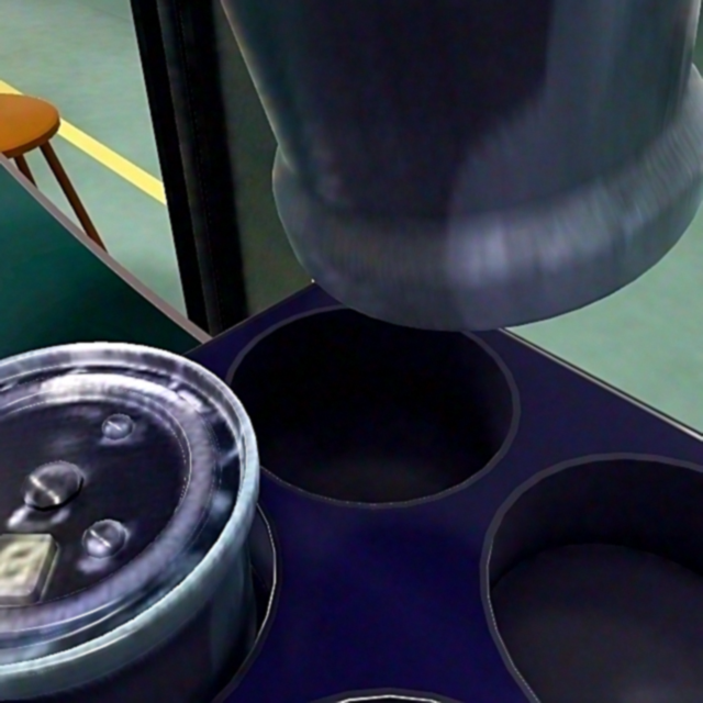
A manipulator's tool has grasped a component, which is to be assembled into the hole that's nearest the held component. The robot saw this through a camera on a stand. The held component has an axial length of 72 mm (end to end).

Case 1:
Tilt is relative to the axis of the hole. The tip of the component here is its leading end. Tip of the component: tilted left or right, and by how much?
Right by 13°
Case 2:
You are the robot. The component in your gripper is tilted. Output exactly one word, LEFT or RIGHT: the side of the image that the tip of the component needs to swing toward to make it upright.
LEFT
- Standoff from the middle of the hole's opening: 70 mm
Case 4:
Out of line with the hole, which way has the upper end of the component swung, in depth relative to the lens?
Toward the lens
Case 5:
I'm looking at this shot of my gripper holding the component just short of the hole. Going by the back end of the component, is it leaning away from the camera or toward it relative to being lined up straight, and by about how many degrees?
Toward the camera, 10°
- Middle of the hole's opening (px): (369, 390)
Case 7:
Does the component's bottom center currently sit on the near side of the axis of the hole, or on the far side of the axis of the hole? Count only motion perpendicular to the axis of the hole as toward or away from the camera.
Near side
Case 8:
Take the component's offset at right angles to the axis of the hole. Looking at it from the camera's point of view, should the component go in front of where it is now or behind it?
behind
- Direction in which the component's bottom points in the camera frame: [0.24, 0.63, 0.73]
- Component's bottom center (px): (483, 182)
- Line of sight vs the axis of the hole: 47°
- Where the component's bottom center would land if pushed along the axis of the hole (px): (447, 450)
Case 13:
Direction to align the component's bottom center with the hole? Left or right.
Left
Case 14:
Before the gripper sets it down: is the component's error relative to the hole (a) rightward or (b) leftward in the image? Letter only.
a
